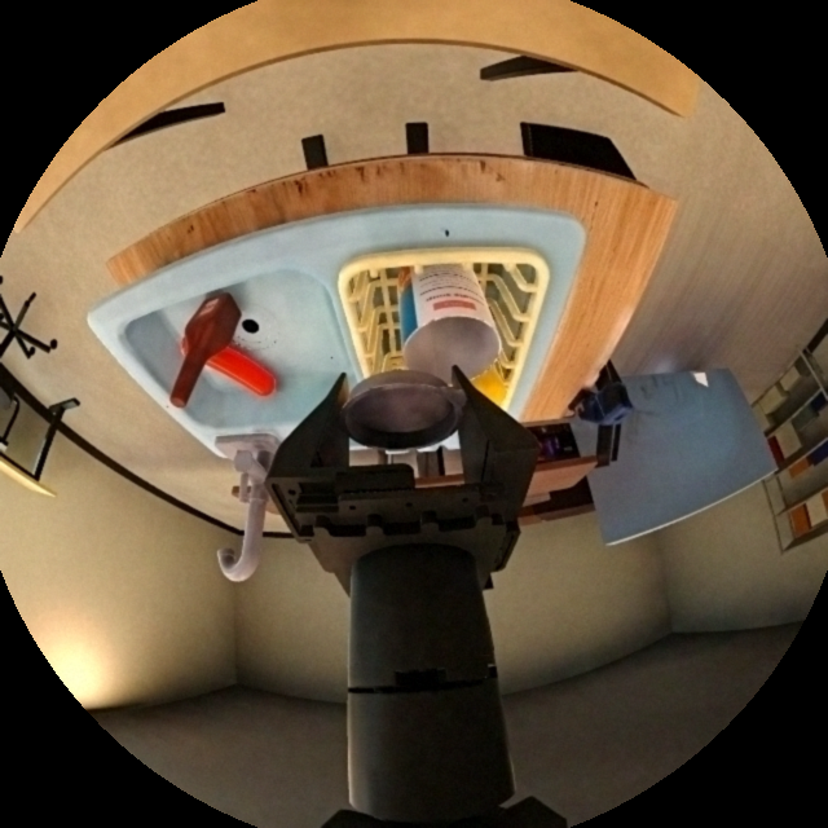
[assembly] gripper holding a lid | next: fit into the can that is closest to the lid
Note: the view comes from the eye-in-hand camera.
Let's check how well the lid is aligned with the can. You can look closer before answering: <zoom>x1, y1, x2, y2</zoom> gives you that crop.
<zoom>270, 140, 650, 520</zoom>
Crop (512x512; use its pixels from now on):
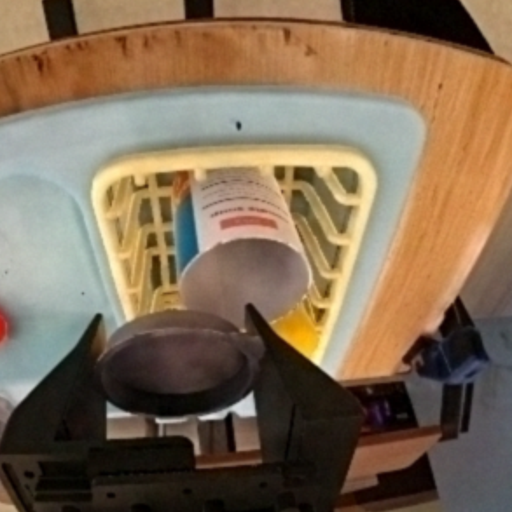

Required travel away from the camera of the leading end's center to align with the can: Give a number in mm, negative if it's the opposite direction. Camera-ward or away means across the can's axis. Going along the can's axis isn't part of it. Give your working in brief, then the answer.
Leading end at [176, 357], can at [245, 288]
Gap along the axis ≈ 33.3 mm
Pushed straight in, it lands at [173, 297]
Its miss has a component of 1.0 px away from the camera
Scale that way ≈ 1.49 px/mm
Offset = 1.0 / 1.49 = 0.7 mm
Final answer: -0.7
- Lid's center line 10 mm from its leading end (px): [177, 377]
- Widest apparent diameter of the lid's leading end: 144 px
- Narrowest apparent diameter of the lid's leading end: 83 px
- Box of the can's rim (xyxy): [180, 237, 309, 328]
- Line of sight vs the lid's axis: 55 deg
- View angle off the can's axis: 47 deg
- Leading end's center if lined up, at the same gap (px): [257, 346]
